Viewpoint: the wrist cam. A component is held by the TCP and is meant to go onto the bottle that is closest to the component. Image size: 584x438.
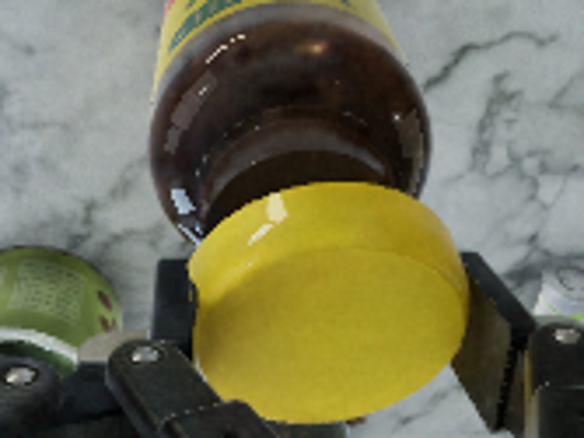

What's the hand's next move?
Swing the component's back end 7 degrees toward the camera, pivoting on its leading end. Shift the component 1.9 mm left and 9.6 mm away from the camera. Then slide it straight on.
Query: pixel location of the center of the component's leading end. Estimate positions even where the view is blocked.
(322,289)
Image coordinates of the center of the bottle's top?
(305,239)
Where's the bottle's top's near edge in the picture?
(289,150)
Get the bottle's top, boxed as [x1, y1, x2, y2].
[200, 149, 406, 318]
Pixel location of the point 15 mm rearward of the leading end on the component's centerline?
(332,347)
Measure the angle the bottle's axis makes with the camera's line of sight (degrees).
37 degrees
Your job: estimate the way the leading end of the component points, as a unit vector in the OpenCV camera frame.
[-0.03, -0.62, 0.78]
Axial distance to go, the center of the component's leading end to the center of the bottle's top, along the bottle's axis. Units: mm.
30.4 mm
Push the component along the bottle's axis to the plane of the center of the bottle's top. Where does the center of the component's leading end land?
(307,205)
